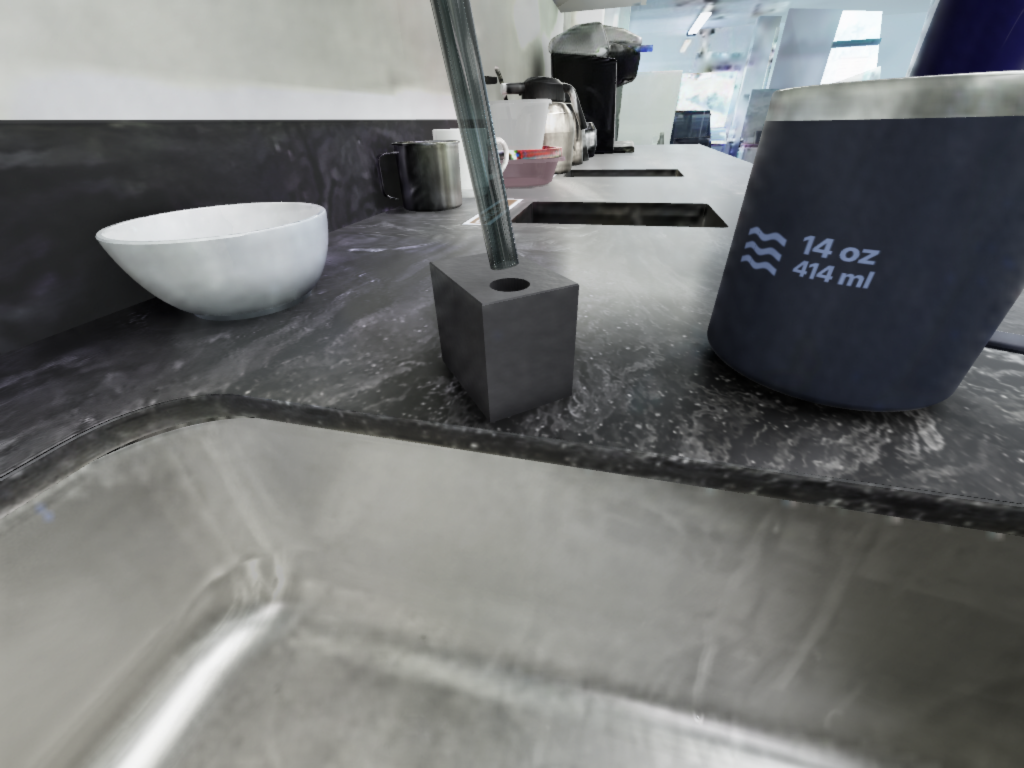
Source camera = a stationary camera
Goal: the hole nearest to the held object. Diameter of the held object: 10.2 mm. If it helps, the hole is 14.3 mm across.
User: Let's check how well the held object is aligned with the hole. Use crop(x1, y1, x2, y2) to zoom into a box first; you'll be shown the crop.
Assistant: crop(420, 160, 590, 330)
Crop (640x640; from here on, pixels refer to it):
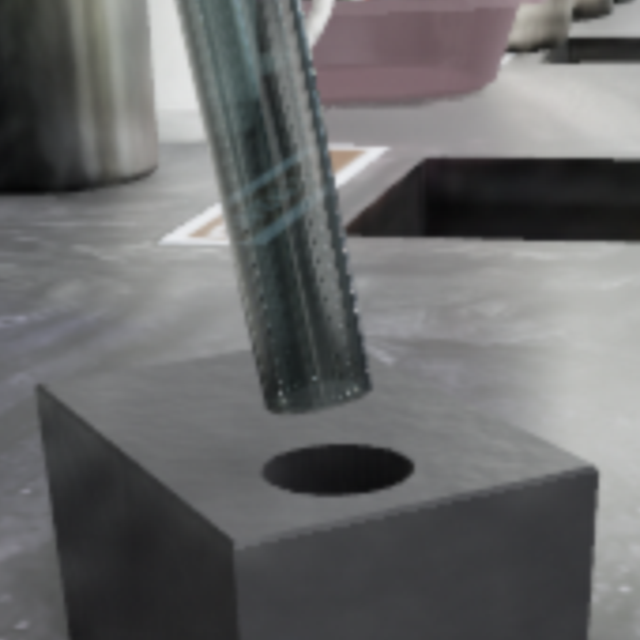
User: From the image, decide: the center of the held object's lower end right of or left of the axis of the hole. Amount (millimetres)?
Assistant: 1.4 mm left
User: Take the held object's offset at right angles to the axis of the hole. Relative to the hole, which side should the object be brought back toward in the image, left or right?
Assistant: Right
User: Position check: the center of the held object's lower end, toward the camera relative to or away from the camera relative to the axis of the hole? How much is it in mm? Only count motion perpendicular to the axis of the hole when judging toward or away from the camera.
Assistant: 2.4 mm away
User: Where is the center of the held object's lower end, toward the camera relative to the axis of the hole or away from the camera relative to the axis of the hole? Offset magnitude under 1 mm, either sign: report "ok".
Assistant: Away
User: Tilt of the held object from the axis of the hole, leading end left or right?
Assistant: Right
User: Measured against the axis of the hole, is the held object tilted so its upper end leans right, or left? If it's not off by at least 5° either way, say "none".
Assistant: Left
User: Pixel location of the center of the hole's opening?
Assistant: (337, 468)
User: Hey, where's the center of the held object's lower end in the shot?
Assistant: (319, 396)
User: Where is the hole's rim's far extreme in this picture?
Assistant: (336, 444)
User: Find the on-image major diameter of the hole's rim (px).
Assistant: 153
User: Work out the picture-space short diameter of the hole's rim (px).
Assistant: 52
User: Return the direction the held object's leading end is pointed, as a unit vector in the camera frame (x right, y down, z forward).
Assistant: [0.20, 0.84, 0.51]
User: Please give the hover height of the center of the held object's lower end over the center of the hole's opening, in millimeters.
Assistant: 6.1
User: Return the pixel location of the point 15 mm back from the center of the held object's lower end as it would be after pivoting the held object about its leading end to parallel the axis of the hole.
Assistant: (313, 224)
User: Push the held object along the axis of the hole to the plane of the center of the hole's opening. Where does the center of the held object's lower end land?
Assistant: (322, 461)
